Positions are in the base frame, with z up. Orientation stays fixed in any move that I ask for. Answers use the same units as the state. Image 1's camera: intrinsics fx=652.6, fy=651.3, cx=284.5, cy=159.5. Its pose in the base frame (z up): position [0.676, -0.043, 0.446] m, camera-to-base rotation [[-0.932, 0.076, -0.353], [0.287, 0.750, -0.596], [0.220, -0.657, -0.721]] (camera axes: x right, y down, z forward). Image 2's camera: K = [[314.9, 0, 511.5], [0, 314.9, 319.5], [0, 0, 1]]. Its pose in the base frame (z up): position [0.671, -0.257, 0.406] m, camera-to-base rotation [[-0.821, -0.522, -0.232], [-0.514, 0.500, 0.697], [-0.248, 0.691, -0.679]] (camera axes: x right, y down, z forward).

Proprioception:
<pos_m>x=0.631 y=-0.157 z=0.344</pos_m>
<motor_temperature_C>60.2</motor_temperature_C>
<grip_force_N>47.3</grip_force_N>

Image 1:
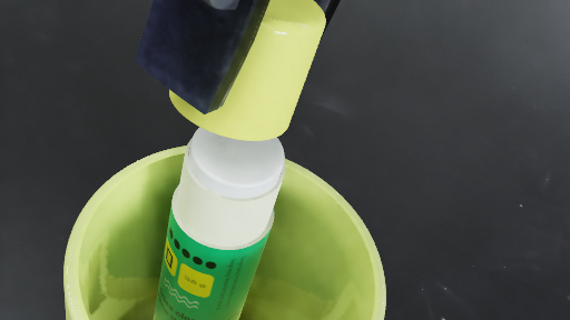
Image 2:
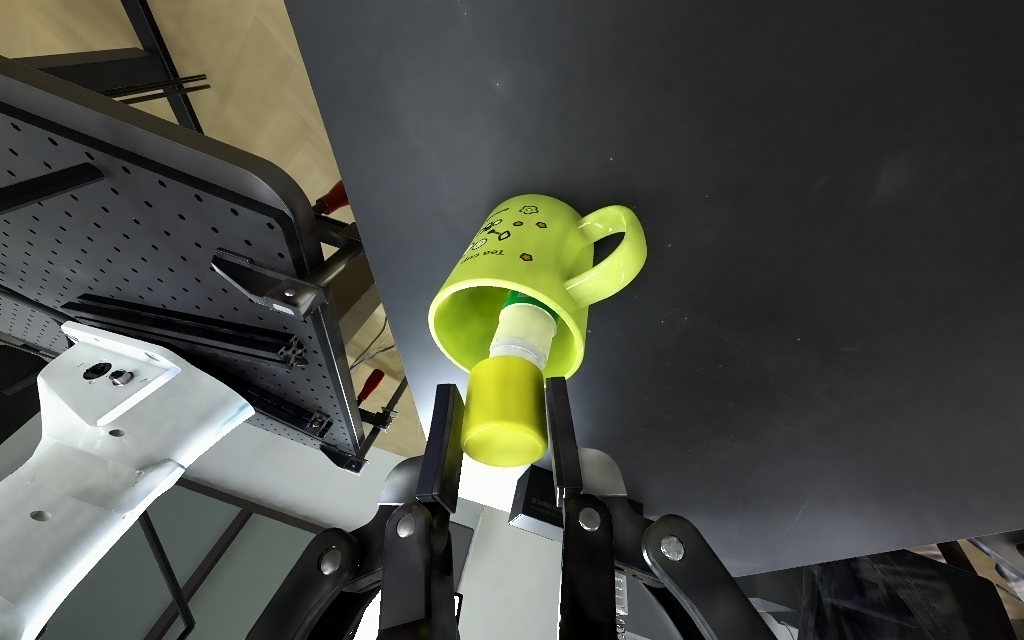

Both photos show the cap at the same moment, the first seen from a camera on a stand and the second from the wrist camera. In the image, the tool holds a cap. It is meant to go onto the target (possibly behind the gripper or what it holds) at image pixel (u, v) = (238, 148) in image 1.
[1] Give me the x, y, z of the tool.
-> x=0.631 y=-0.157 z=0.344
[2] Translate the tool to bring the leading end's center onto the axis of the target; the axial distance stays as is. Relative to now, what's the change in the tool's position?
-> x=-0.003 y=0.004 z=0.000
